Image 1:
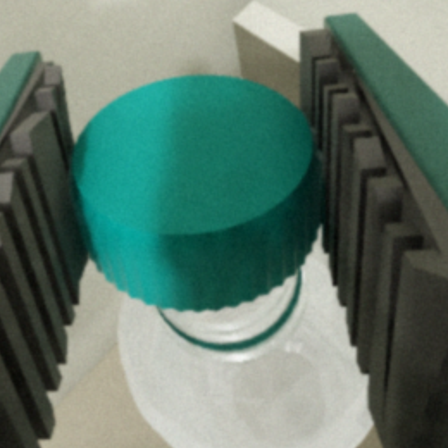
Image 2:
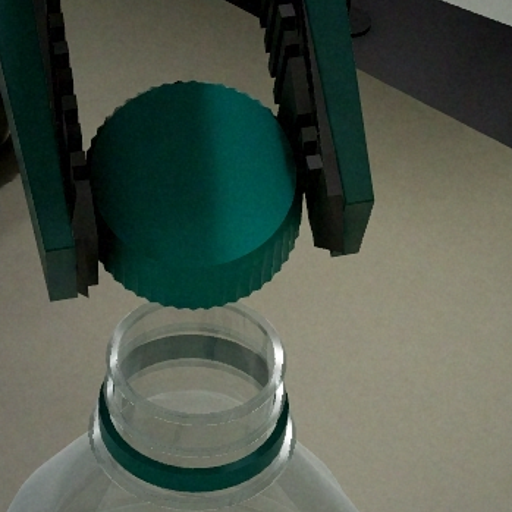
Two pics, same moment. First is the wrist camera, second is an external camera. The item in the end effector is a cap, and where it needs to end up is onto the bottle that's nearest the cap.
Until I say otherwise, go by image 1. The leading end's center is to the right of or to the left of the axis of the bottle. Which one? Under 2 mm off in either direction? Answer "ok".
ok

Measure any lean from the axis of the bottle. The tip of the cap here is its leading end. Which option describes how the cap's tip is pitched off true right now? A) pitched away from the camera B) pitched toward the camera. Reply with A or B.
B

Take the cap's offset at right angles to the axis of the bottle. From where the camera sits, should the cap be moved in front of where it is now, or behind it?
behind

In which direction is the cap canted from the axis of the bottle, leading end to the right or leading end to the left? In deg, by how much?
left, 11°
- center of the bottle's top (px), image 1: (214, 252)
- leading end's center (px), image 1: (197, 208)
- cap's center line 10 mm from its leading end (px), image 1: (190, 153)
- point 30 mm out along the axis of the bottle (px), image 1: (184, 184)
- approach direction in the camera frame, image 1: [0.25, 0.50, 0.83]
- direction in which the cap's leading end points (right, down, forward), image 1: [0.16, 0.78, 0.61]
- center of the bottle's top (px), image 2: (196, 353)
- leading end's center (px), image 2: (192, 210)
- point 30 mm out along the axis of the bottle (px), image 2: (204, 211)
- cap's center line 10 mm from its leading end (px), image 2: (193, 179)
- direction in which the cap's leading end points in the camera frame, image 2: [-0.06, 0.38, 0.92]
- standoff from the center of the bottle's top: 28 mm
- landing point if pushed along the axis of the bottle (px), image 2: (185, 341)
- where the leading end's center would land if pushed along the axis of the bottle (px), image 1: (223, 266)
